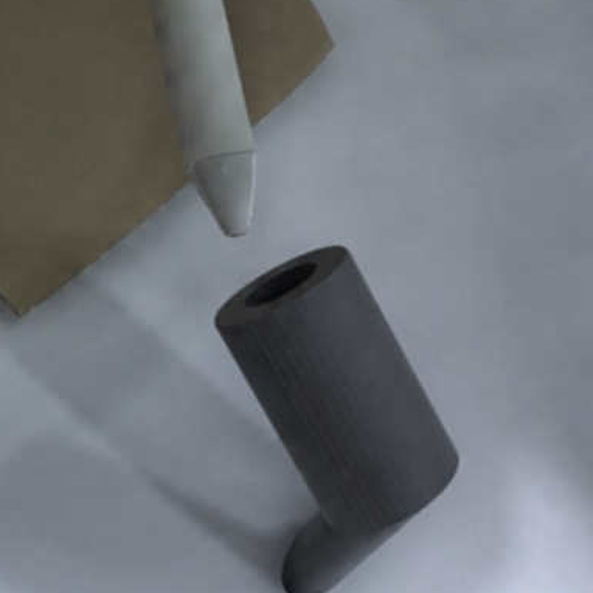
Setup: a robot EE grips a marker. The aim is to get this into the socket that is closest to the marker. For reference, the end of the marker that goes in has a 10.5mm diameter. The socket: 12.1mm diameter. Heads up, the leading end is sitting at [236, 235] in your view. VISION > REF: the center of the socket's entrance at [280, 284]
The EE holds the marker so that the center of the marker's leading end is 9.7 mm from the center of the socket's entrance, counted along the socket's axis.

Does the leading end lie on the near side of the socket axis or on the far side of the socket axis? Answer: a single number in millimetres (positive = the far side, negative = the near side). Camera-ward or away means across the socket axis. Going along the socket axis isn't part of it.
-1.2
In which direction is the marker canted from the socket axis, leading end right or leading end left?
Left
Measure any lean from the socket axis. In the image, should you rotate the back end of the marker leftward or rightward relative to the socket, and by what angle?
Leftward, 17°
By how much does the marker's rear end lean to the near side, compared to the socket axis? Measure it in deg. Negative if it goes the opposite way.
-17
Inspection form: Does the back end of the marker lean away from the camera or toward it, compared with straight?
The back end leans 17° away from the camera.
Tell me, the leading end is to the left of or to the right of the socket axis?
Left
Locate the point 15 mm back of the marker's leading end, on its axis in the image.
[214, 134]
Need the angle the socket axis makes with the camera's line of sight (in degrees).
75
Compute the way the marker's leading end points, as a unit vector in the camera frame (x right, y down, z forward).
[0.22, 0.97, -0.08]
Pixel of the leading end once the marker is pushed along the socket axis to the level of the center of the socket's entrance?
[269, 293]
